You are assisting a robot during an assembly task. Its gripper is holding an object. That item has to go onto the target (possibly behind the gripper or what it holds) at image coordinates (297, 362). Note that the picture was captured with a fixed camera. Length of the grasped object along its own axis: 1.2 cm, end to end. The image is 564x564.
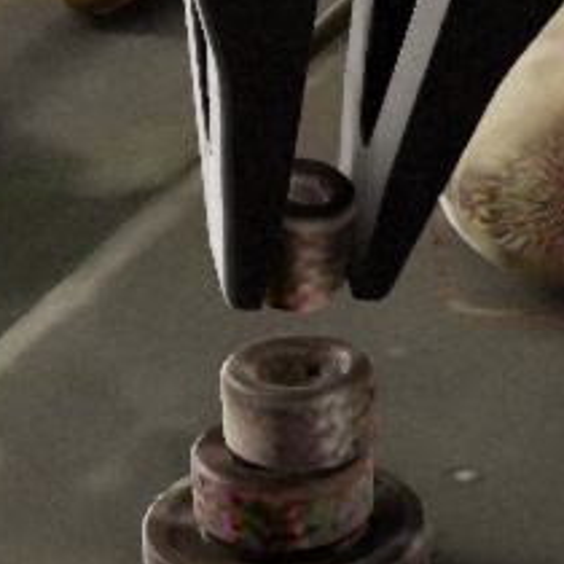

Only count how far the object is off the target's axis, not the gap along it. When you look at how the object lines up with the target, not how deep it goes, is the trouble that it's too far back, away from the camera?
Yes

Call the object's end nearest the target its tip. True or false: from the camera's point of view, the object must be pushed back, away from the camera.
False

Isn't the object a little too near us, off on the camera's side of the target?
No

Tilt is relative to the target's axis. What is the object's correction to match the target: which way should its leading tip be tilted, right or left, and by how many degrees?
Right, 10.1 degrees

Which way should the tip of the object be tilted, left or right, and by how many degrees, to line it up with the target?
Right, 10.1 degrees

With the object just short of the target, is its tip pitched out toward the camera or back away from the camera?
Back away from the camera
